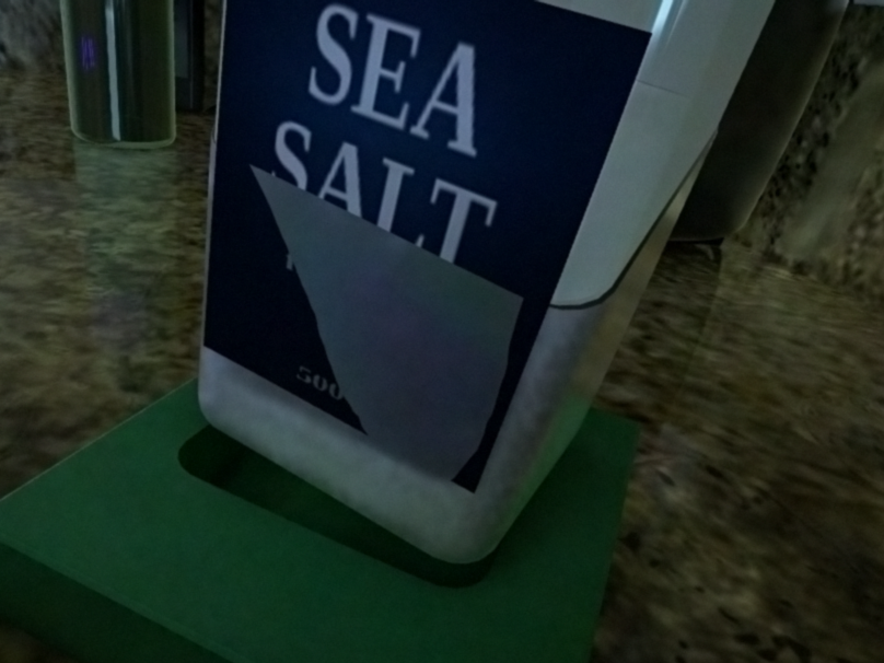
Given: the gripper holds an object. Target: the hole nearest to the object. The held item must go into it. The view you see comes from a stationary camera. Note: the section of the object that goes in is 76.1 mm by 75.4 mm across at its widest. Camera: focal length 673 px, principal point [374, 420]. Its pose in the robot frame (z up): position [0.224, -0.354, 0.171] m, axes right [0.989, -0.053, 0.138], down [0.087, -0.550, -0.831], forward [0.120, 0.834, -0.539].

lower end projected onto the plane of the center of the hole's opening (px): [394, 447]
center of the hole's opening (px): [378, 441]
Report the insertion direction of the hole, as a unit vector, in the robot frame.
[0.00, 0.00, -1.00]
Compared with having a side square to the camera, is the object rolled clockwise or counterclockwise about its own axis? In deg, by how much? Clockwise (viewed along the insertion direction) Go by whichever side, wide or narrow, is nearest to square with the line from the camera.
clockwise, 22 deg
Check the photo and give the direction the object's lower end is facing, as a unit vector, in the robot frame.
[-0.06, 0.01, -1.00]
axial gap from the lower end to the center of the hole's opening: 7.2 mm
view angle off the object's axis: 57 deg
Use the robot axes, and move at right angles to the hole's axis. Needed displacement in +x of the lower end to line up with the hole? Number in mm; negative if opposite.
-3.9
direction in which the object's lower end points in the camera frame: [-0.20, 0.82, 0.54]
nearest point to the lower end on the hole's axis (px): [382, 417]
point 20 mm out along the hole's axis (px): [390, 373]
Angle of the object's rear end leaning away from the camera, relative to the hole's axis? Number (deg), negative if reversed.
0
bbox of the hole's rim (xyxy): [156, 342, 555, 602]
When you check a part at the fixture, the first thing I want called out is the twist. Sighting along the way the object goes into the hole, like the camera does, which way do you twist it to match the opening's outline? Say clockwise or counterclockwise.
counterclockwise
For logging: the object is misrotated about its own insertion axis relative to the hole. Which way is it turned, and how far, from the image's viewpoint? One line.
clockwise 7 degrees
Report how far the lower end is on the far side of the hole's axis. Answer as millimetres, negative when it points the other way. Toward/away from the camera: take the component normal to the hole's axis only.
-1.8
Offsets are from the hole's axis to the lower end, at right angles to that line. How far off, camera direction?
1.8 mm too close to the camera.
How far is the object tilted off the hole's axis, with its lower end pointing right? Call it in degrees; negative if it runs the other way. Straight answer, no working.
-4
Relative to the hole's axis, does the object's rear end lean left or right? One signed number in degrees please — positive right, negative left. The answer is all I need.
4
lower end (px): [398, 424]
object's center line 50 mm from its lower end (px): [452, 229]
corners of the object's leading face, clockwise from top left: [183, 417], [357, 327], [577, 430], [467, 583]
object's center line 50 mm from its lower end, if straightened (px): [436, 225]
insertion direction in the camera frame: [-0.14, 0.83, 0.54]
